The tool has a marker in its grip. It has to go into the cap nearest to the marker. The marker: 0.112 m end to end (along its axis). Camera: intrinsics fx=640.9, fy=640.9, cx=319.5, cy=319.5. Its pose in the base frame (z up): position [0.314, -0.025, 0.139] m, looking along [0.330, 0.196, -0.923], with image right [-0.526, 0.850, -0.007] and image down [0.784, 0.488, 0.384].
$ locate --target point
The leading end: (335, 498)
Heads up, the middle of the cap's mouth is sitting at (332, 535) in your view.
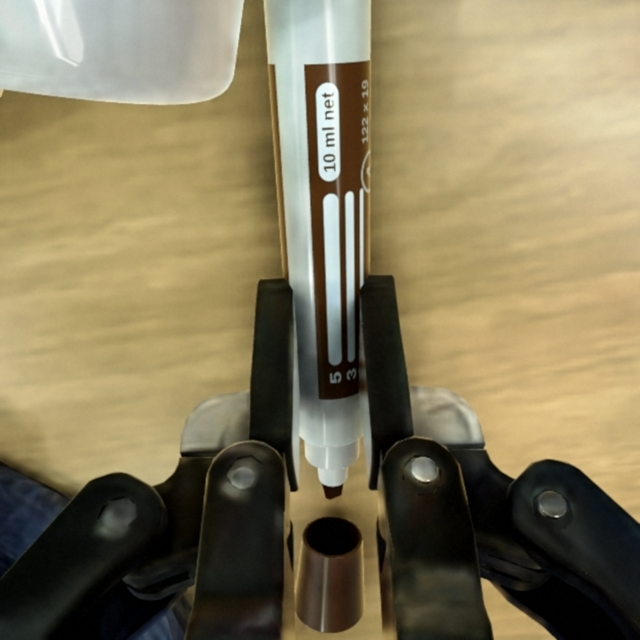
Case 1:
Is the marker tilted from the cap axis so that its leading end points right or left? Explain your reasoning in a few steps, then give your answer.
Leading end at (335, 498)
50 mm back along its center line: (328, 306)
If it were straight, that would be at (344, 303)
The difference has a component of 15.3 px left
At about 4.81 px/mm, that's 15.3 / 4.81 = 3.2 mm
Its rear end leans asin(3.2 / 50) = 4° that way, so its leading end points right
Final answer: right

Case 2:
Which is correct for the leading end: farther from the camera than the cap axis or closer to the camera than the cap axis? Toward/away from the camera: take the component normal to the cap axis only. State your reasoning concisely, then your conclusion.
Leading end at (335, 498), cap at (332, 535)
Gap along the axis ≈ 14.7 mm
Pushed straight in, it lands at (332, 546)
Its miss has a component of 11.3 px closer to the camera
Scale that way ≈ 2.78 px/mm
Offset = 11.3 / 2.78 = 4.1 mm
Final answer: closer

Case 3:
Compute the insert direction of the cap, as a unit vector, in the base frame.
[0.87, 0.50, 0.00]

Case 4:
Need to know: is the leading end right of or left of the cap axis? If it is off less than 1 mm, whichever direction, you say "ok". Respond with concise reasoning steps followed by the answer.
Leading end at (335, 498), cap at (332, 535)
Gap along the axis ≈ 14.7 mm
Pushed straight in, it lands at (332, 546)
Its miss has a component of 0.7 px right
Scale that way ≈ 3.99 px/mm
Offset = 0.7 / 3.99 = 0.2 mm
Final answer: ok

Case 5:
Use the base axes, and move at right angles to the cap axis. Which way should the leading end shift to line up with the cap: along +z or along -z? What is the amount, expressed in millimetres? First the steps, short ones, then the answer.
Move right ≈ -0.2 mm, along [-0.50, 0.87, 0.05]
Move farther from the camera ≈ 4.1 mm, along [-0.02, 0.04, -1.00]
z: -0.2 × 0.05 + 4.1 × -1.0 = -4.1 mm
Final answer: -z, 4.1 mm

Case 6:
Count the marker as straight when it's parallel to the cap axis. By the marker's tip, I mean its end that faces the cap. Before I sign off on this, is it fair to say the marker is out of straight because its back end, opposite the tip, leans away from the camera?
No

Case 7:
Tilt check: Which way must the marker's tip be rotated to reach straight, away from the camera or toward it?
The tip must be rotated 2° toward the camera.

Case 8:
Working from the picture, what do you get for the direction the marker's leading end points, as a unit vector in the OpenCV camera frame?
[0.03, 0.91, 0.41]
